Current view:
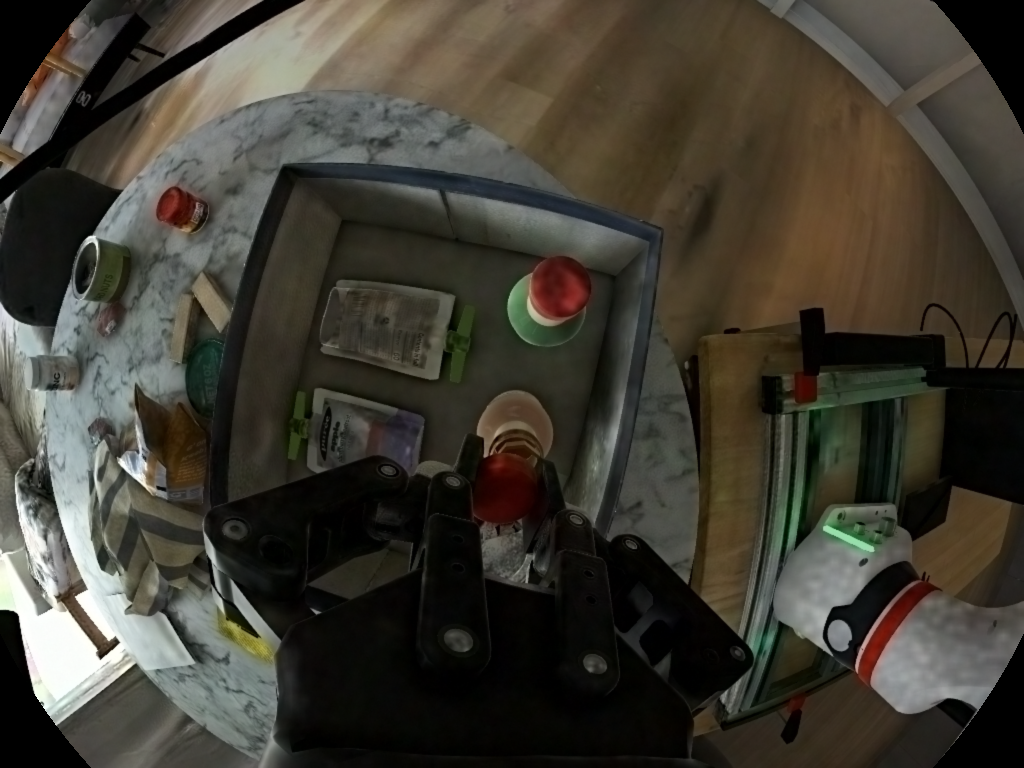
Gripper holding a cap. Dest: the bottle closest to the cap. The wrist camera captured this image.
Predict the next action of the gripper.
Swing the cap's rear end 3° left and 14° toward the top of the picture, pivoting on its leading end. Shift the cap 6.1 mm right. Then slide it straight on.

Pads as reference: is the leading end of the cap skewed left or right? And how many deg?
2° left

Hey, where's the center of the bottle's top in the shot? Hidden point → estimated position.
(518, 468)

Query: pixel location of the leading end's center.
(502, 480)

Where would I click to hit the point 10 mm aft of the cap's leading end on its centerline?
(503, 494)

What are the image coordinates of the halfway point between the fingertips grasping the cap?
(503, 466)

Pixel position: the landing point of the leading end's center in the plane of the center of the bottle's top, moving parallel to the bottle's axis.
(503, 469)

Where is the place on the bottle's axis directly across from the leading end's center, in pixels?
(518, 478)

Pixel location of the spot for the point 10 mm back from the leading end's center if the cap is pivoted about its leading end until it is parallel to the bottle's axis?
(502, 487)
